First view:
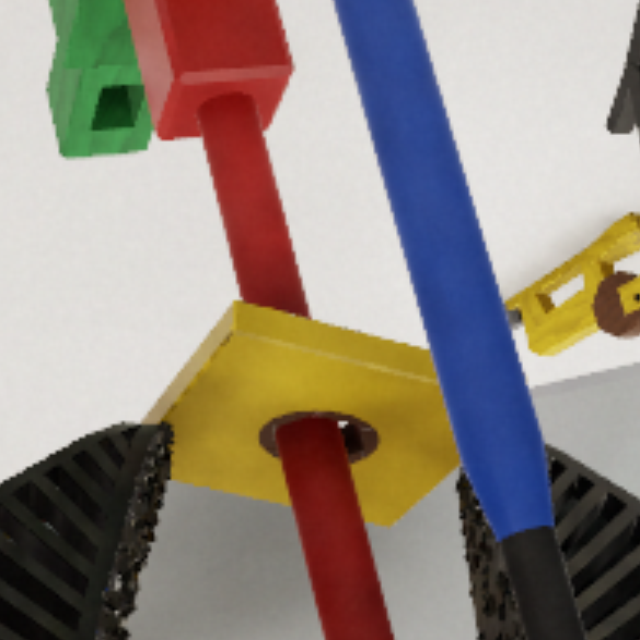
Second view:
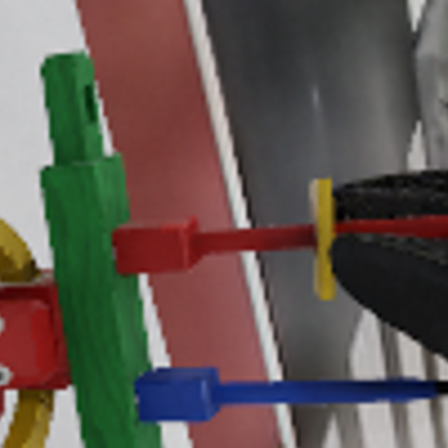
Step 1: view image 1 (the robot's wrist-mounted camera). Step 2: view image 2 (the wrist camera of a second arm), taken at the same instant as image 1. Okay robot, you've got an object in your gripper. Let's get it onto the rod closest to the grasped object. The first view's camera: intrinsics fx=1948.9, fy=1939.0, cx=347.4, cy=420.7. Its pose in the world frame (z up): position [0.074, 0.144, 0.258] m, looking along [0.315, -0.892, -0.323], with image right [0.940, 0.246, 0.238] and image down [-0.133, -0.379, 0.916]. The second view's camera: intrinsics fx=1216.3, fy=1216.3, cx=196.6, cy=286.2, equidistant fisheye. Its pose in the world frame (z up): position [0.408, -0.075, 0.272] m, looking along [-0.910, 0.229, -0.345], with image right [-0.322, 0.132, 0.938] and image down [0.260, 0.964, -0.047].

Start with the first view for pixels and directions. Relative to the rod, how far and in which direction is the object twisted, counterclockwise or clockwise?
It's twisted 11° clockwise.
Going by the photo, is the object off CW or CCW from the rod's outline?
It's off 11° CW.
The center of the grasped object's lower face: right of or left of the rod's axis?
right
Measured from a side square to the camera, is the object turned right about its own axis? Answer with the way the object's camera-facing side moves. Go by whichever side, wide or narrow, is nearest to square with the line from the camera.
yes
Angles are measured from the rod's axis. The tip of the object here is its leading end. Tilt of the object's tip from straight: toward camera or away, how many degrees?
Away, 11°
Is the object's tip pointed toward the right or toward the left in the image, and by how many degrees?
Toward the right, 14°
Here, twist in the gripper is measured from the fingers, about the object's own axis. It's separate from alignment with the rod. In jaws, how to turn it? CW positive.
-19°
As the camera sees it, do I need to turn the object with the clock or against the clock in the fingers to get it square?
against
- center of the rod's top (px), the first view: x=226, y=108
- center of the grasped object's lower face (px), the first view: x=319, y=407
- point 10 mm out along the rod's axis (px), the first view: x=249, y=199
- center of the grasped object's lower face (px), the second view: x=315, y=238
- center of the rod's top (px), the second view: x=194, y=244
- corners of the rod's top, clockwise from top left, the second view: x=182, y=225, x=198, y=215, x=204, y=261, x=189, y=273
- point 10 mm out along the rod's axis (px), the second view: x=231, y=241
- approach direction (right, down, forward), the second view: [-0.94, 0.05, 0.34]
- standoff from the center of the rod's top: 32.0 mm
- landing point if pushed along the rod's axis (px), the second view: x=191, y=245
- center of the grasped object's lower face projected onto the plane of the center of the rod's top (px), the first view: x=242, y=107
